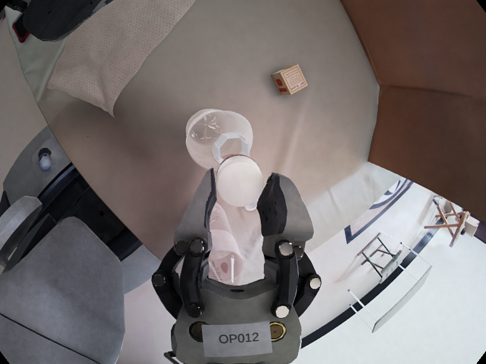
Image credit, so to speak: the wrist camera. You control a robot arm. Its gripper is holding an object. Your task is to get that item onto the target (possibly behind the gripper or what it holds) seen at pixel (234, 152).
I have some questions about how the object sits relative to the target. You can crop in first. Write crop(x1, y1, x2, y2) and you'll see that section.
crop(180, 120, 300, 240)
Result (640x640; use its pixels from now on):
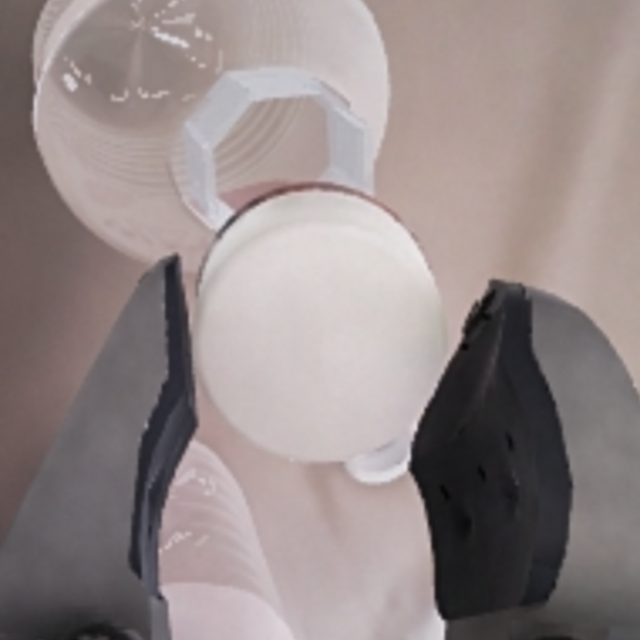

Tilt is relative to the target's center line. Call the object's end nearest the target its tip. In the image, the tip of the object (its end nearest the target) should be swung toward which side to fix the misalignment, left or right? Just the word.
left

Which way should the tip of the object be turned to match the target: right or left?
Left

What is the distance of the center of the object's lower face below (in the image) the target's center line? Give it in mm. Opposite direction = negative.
15.6

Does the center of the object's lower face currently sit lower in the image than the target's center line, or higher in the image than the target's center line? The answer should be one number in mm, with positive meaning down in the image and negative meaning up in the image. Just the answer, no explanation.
15.6

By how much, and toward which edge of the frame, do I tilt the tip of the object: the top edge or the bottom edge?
6° toward the top edge

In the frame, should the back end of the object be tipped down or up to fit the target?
down
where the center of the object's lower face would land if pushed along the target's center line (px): x=295, y=276
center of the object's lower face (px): x=315, y=300
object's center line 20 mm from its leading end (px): x=318, y=342
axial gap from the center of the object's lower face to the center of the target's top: 10.3 mm
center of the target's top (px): x=290, y=171
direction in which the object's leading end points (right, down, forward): [-0.04, -0.27, 0.96]
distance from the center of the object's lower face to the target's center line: 15.6 mm
